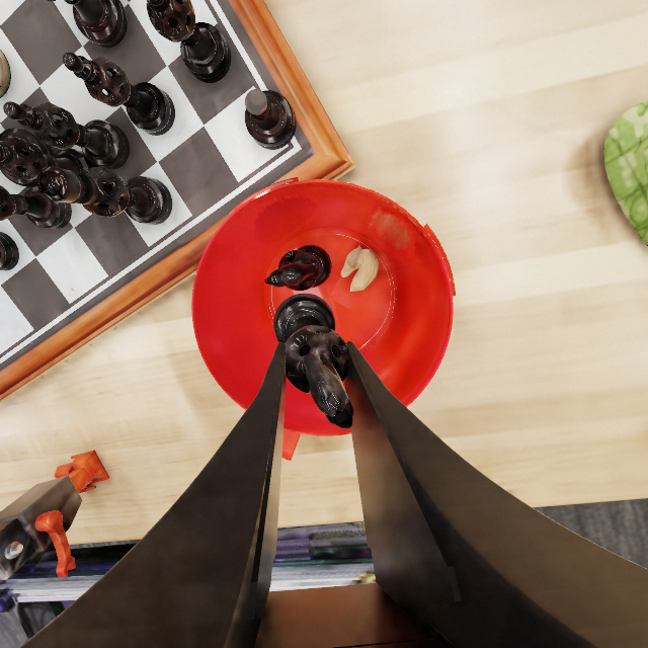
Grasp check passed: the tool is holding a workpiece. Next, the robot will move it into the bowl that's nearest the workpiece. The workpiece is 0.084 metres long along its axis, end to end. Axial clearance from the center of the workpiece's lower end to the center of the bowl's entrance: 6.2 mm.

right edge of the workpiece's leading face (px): (334, 321)
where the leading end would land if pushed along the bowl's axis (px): (305, 320)
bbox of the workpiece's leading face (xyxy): [273, 293, 334, 351]

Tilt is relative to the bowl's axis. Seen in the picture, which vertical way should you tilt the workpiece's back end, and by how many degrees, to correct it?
Up, 4.3°

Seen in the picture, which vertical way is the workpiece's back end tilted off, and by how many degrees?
Down, 4.3°
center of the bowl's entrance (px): (317, 318)
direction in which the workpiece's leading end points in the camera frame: [-0.15, -0.30, 0.94]
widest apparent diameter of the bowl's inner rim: 256 px
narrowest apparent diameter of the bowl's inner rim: 249 px

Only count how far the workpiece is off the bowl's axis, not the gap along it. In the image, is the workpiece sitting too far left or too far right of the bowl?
Left

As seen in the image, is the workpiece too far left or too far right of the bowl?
Too far left
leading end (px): (304, 322)

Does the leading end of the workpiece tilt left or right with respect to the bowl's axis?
left

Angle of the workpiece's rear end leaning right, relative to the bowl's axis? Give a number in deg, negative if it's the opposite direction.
13.6
